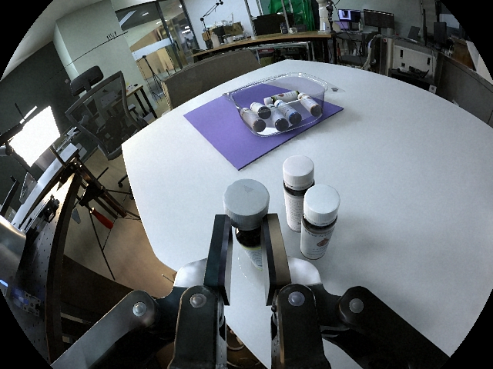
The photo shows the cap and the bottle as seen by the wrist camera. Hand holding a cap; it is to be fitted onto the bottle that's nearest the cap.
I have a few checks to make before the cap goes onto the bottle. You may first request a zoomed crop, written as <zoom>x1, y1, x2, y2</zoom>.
<zoom>200, 180, 300, 280</zoom>
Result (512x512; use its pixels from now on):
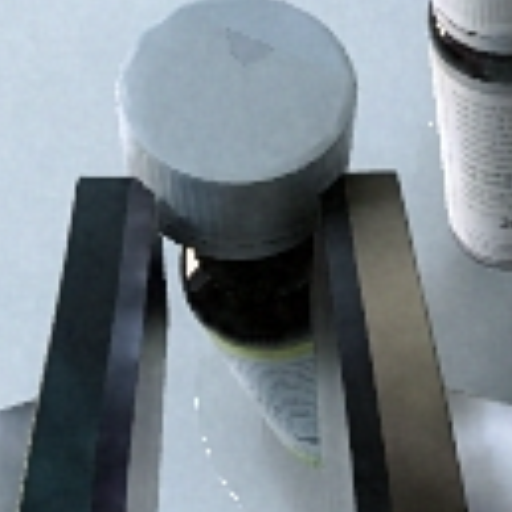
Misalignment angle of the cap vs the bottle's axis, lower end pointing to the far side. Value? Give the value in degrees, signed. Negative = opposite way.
7
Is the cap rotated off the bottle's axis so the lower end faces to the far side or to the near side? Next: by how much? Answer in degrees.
Far side, 7 degrees
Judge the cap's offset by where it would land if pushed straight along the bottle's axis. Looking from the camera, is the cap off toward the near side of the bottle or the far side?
Near side
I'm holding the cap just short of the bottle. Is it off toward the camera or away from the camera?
It's off toward the camera.
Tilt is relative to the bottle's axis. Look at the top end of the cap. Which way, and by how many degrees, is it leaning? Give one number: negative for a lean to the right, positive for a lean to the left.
-12°
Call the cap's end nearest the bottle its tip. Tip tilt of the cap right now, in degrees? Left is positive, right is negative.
+12°
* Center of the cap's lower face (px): [237, 163]
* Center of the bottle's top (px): [254, 219]
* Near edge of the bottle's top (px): [279, 276]
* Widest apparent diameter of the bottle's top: 140 px
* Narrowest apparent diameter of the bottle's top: 117 px
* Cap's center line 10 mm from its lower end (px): [237, 105]
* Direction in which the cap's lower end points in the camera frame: [0.00, 0.65, 0.76]
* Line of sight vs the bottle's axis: 32 degrees
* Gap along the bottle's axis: 17 mm
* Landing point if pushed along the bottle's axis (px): [271, 242]
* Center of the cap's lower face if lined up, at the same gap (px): [219, 139]
